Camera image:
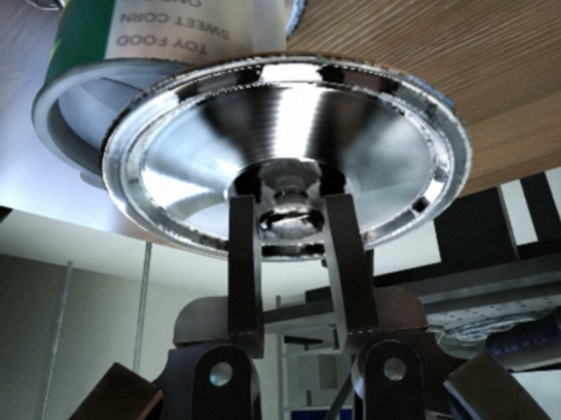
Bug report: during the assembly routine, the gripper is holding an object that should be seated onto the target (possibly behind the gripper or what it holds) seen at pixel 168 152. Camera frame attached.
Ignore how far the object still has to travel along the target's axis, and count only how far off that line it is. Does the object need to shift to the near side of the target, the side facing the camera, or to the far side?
near
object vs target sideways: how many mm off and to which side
33.8 mm, right
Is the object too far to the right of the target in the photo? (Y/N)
Y
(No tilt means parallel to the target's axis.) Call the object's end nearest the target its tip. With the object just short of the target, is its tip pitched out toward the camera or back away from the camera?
Back away from the camera
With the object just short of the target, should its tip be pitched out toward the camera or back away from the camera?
Out toward the camera
